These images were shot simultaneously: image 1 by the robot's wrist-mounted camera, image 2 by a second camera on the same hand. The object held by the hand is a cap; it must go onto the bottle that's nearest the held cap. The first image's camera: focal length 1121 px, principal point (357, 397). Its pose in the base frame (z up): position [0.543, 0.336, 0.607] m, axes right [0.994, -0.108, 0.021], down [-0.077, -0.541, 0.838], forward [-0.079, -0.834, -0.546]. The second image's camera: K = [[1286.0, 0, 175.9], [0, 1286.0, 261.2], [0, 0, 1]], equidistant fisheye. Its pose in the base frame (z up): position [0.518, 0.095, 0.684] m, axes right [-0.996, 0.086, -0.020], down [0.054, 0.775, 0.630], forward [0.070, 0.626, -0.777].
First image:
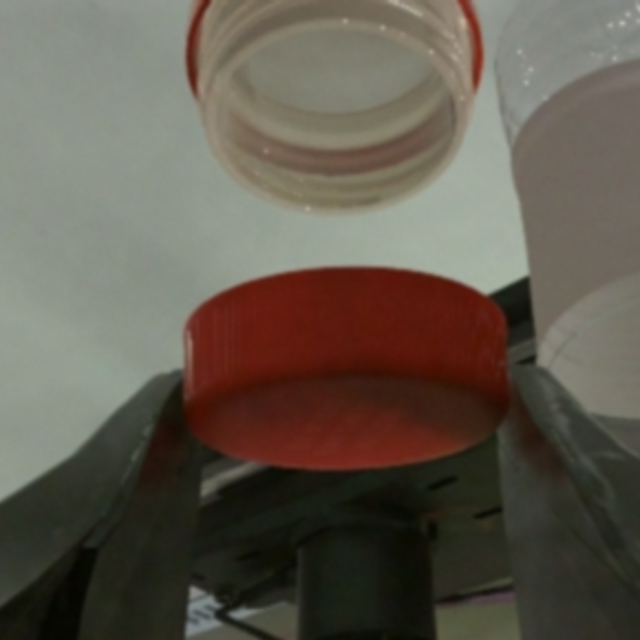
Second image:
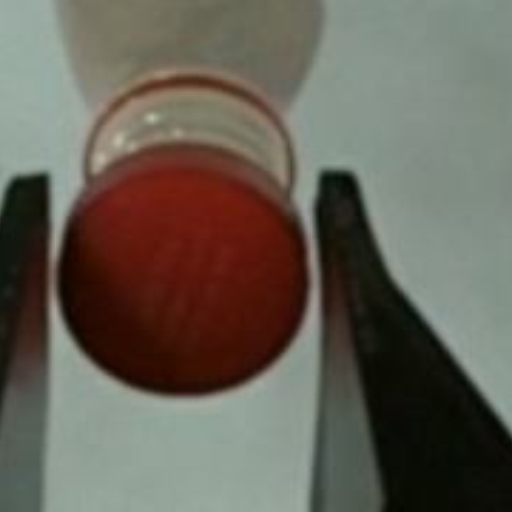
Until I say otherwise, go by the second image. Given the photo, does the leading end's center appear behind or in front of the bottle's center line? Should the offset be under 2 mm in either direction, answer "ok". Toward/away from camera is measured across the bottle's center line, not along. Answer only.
in front

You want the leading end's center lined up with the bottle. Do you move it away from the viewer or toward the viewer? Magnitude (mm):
away, 10.1 mm

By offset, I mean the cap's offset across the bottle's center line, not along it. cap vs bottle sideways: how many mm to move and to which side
0.6 mm, right

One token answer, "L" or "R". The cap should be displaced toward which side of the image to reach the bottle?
R

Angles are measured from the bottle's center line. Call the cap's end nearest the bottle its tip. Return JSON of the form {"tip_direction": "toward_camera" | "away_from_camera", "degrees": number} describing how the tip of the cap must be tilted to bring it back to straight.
{"tip_direction": "toward_camera", "degrees": 13}

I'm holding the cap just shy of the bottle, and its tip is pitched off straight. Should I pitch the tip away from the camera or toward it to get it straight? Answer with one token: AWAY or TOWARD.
TOWARD

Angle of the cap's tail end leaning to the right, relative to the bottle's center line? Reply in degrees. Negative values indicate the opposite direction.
-1
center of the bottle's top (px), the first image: (335, 127)
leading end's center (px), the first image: (344, 337)
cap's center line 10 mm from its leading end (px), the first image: (347, 412)
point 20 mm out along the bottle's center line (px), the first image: (337, 244)
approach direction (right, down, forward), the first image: [-0.02, -0.84, 0.55]
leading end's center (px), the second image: (183, 258)
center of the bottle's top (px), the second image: (188, 210)
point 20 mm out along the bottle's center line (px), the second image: (187, 281)
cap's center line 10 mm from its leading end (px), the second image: (182, 286)
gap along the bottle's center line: 26.4 mm
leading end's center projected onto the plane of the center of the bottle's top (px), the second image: (186, 164)
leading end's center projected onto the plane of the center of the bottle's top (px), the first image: (342, 182)
